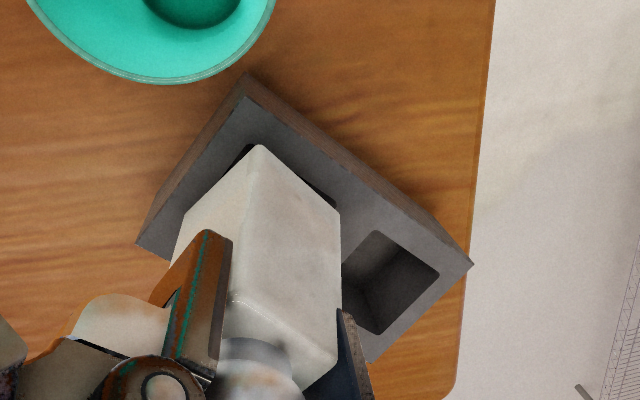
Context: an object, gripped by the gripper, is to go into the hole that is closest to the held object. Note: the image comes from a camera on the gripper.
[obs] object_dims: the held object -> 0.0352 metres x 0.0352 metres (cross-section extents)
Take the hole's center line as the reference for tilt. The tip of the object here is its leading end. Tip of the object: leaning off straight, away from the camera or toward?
Toward
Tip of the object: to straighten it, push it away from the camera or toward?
Away
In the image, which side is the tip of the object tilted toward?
Right
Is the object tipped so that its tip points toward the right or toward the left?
Its tip points toward the right.
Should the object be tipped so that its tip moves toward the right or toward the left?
Its tip should move toward the left.
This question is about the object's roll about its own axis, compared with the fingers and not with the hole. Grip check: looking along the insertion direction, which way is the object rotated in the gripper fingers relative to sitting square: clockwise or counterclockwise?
Clockwise
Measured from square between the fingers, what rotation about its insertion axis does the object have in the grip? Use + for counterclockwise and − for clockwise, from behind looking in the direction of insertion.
-6°
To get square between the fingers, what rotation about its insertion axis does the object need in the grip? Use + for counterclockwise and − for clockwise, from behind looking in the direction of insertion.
6°
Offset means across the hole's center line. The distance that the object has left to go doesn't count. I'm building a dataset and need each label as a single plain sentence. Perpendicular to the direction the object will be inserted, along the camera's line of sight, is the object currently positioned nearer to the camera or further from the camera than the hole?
It is positioned nearer to the camera.
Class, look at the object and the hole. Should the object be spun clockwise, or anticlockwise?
anticlockwise
